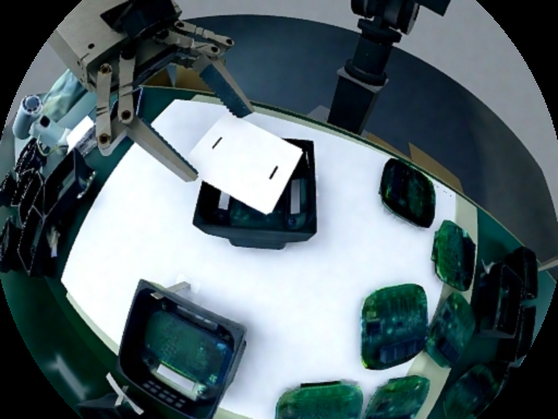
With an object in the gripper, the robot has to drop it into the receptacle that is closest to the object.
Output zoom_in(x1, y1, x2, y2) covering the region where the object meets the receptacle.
zoom_in(120, 90, 360, 330)
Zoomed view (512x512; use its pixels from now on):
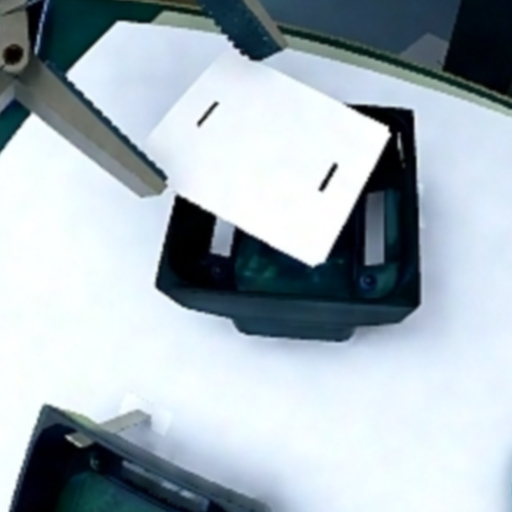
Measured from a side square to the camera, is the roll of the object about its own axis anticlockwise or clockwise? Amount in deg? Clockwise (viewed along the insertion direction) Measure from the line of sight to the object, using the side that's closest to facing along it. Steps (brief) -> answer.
Across its lower end, its midline runs from [193, 108] to [343, 186]
Square to the camera, that would run from [179, 134] to [351, 158]
So it's rolled about 23° clockwise
=> 23° clockwise
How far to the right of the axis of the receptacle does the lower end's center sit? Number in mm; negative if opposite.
-8.3
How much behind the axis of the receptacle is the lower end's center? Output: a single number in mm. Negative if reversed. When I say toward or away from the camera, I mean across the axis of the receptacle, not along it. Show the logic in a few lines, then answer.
Lower end at [266, 144], receptacle at [295, 185]
Gap along the axis ≈ 9.7 mm
Pushed straight in, it lands at [268, 160]
Its miss has a component of 29.2 px away from the viewer
Scale that way ≈ 2.15 px/mm
Offset = 29.2 / 2.15 = 13.6 mm
=> 13.6
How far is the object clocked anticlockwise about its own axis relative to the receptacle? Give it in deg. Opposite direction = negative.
-22
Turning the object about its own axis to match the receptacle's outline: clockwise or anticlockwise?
Anticlockwise
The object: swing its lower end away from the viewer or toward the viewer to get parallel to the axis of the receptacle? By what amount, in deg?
8° toward
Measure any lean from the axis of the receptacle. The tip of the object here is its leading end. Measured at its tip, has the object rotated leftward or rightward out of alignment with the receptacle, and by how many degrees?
Leftward, 11°
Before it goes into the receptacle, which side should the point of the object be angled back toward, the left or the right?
It should be angled back toward the right.
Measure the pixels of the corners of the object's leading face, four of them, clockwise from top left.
[240, 55], [378, 125], [302, 262], [141, 174]
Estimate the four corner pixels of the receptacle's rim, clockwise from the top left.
[207, 103], [409, 111], [415, 301], [159, 283]
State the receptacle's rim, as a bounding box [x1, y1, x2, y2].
[159, 103, 415, 301]
